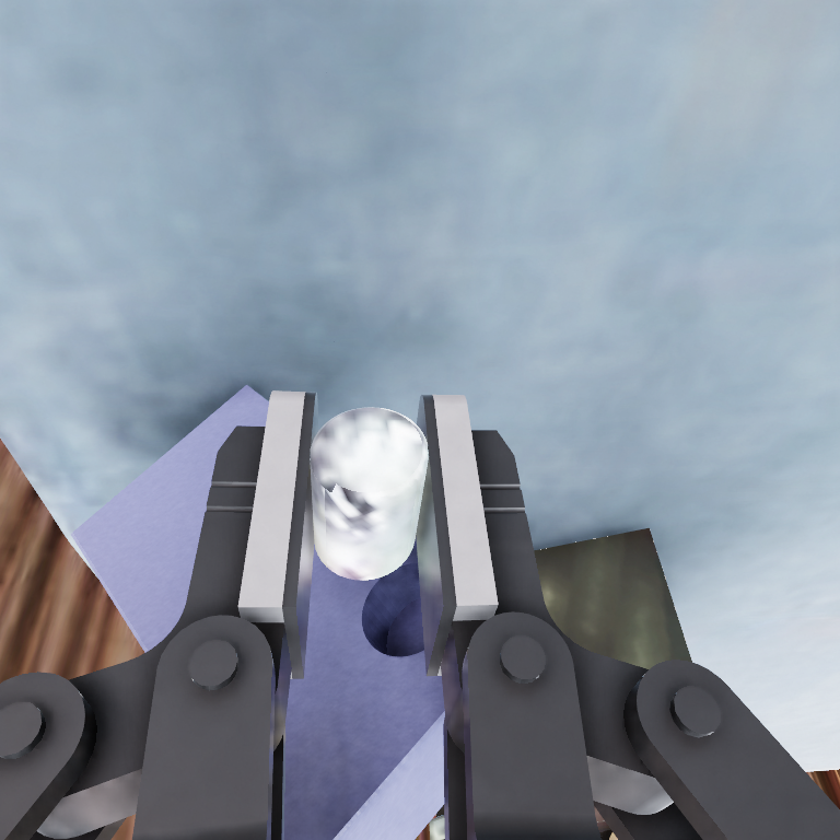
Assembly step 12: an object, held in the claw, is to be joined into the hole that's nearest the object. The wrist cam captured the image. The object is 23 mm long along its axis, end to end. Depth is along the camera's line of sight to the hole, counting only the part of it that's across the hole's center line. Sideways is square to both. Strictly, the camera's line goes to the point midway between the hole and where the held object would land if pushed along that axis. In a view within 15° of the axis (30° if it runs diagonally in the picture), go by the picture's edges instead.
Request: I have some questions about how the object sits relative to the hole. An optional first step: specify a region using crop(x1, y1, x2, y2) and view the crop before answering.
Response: crop(160, 340, 520, 700)
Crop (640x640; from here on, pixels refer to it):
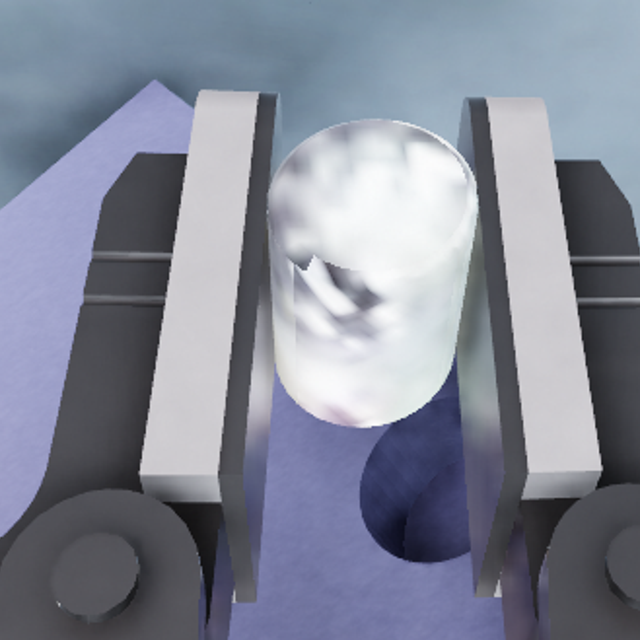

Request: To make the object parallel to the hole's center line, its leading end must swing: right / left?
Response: Right

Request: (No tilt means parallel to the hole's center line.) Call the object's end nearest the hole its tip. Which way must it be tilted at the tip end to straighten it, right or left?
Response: right

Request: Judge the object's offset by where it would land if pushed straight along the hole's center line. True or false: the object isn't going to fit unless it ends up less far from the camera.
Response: True

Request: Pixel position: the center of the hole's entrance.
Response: (441,476)

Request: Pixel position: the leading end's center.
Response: (365,347)

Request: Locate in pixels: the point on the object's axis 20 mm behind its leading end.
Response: (374,217)

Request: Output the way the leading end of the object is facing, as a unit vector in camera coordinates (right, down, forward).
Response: [-0.10, 0.65, 0.75]

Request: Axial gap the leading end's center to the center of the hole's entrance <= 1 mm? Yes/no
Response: No

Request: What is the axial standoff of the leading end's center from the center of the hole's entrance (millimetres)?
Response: 22.1 mm

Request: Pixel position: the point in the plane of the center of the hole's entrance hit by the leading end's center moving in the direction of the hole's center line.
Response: (440,450)

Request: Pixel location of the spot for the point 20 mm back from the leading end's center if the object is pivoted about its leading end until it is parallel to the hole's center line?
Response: (277,224)

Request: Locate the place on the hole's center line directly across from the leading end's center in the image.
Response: (365,374)
